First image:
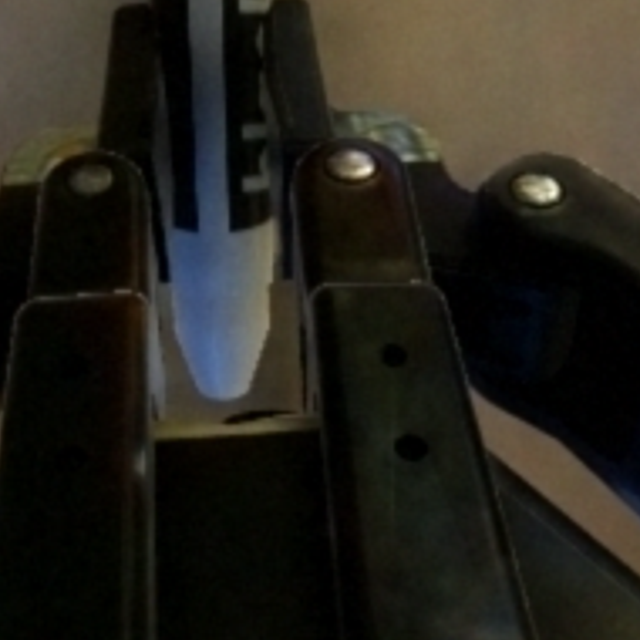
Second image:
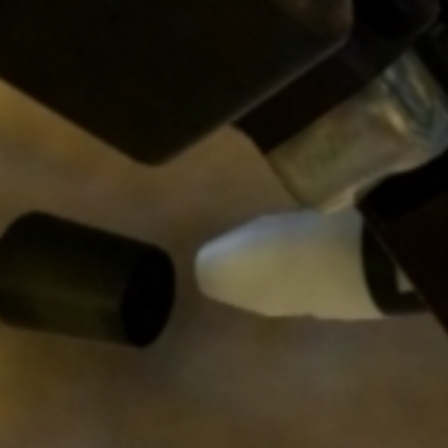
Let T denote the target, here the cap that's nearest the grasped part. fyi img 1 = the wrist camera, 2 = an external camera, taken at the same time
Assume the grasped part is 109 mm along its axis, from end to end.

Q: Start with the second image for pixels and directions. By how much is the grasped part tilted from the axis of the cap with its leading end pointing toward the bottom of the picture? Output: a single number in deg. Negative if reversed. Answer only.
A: 13

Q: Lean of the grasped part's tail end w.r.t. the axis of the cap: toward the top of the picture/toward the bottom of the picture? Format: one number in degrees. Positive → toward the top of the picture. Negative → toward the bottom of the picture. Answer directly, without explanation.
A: 13

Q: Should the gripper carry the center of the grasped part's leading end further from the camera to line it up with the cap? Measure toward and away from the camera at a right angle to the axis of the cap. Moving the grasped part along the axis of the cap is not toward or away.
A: no

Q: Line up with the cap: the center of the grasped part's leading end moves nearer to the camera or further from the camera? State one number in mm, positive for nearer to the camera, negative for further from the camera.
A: 4.8

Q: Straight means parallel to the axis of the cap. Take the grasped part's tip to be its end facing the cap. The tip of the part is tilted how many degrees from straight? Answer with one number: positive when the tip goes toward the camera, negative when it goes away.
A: -8°

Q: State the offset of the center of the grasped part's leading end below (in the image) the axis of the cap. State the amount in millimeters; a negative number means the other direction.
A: -5.9

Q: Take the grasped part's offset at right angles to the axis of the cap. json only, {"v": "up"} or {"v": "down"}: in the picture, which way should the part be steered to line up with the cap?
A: {"v": "down"}
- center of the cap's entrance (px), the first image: (270, 424)
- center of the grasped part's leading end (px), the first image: (223, 386)
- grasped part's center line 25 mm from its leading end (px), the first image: (218, 235)
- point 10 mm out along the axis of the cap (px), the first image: (269, 360)
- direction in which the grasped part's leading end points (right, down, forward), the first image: [0.04, 0.97, 0.25]
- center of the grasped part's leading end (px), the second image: (210, 270)
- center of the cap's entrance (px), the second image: (149, 298)
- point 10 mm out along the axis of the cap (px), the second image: (208, 311)
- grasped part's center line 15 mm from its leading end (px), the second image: (299, 263)
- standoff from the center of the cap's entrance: 6.6 mm
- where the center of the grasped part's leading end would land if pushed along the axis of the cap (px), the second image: (172, 263)
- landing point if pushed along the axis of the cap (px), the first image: (224, 428)

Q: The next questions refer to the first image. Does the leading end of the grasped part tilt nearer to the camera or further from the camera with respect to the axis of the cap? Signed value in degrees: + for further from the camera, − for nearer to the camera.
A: 15

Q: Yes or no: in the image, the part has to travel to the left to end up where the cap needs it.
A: No

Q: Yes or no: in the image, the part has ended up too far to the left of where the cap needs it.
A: Yes
